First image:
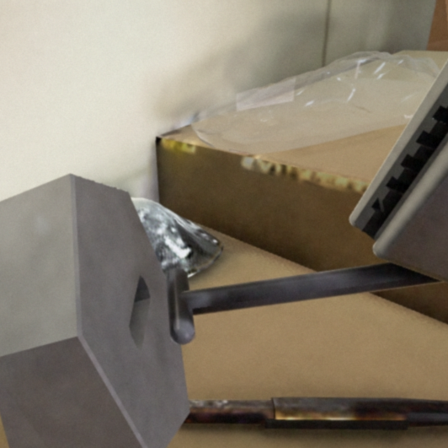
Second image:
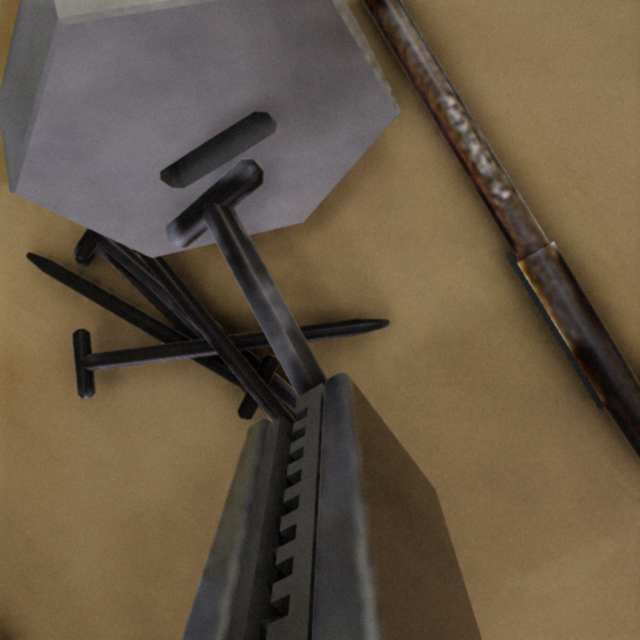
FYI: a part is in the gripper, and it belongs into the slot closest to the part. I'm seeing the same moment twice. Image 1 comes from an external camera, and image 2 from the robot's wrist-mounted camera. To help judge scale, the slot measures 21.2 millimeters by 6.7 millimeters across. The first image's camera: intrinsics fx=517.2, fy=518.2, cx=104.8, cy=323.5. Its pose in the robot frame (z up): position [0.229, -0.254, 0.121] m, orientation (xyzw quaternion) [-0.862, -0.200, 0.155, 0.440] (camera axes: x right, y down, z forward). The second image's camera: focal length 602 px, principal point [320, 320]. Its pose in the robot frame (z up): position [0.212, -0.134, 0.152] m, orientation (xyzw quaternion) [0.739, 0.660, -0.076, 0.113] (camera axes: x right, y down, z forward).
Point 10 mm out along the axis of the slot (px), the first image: [185, 298]
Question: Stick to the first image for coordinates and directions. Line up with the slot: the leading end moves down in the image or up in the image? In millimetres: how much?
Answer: 0.6 mm up
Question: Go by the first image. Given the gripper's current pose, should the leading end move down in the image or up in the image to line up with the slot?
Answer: Up
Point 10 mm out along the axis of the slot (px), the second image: [233, 201]
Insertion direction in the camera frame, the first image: [-0.90, 0.24, 0.37]
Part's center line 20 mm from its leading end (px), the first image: [271, 292]
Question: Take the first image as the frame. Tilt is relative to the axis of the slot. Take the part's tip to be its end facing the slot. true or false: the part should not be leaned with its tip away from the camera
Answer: false
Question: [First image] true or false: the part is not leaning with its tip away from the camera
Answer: true
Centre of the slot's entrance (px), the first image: [140, 310]
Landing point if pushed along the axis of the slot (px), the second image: [197, 158]
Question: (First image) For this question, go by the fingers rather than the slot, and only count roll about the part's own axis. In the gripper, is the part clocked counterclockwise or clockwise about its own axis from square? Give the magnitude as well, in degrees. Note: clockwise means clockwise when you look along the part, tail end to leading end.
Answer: 10 degrees counterclockwise
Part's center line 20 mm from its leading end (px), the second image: [265, 300]
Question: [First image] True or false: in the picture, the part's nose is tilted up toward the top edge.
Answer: True
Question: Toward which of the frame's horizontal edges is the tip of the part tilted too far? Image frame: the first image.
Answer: Toward the top edge
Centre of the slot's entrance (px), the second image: [217, 151]
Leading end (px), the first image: [168, 306]
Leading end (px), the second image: [207, 192]
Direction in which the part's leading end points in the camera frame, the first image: [-0.98, 0.13, 0.17]
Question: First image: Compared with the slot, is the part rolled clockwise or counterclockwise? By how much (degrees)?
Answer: 9 degrees counterclockwise
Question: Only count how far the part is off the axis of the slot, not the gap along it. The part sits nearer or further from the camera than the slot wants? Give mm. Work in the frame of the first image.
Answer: Nearer, 3.4 mm.
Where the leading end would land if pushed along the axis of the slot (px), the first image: [136, 314]
